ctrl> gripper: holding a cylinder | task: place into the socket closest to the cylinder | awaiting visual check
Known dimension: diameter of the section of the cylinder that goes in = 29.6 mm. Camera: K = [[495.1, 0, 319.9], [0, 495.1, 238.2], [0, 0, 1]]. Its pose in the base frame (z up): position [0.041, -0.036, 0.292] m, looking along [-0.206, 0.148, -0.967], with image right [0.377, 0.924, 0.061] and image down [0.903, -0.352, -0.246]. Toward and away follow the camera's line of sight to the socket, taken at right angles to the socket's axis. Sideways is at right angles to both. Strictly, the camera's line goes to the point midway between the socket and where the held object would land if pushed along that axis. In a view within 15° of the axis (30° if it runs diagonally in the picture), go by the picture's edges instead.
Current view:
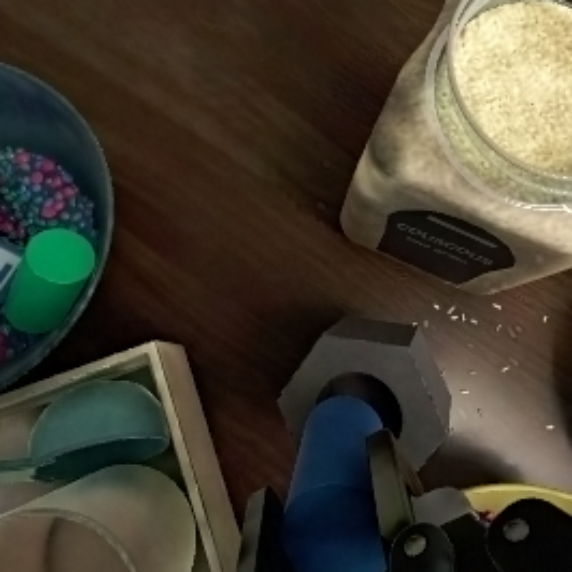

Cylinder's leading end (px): (344, 433)
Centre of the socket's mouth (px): (357, 416)
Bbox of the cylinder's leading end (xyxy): [304, 395, 383, 472]
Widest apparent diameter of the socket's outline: 93 px
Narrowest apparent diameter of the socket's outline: 83 px
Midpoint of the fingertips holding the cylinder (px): (333, 488)
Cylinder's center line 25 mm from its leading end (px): (341, 468)
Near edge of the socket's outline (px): (378, 379)
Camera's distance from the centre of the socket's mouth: 20.4 cm
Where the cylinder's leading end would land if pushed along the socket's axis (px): (348, 426)

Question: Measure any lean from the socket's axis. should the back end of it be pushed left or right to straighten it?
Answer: left

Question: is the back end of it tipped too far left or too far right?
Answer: right

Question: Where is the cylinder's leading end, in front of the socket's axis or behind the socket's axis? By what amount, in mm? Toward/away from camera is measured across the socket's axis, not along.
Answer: 5.4 mm behind

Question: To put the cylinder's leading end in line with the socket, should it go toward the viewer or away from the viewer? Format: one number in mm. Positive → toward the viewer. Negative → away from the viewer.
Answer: 5.4

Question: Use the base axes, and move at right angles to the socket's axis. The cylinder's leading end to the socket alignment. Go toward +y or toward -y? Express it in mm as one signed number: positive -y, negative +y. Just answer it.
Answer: -4.5

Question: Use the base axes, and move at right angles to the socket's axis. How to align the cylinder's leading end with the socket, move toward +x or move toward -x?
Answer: -x

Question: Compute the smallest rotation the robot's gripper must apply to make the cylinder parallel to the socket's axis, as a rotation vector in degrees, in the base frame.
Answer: [10, -6, -4]

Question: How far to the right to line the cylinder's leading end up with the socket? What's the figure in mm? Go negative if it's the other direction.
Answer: 1.1

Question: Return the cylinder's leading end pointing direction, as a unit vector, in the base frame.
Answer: [-0.23, 0.24, -0.94]
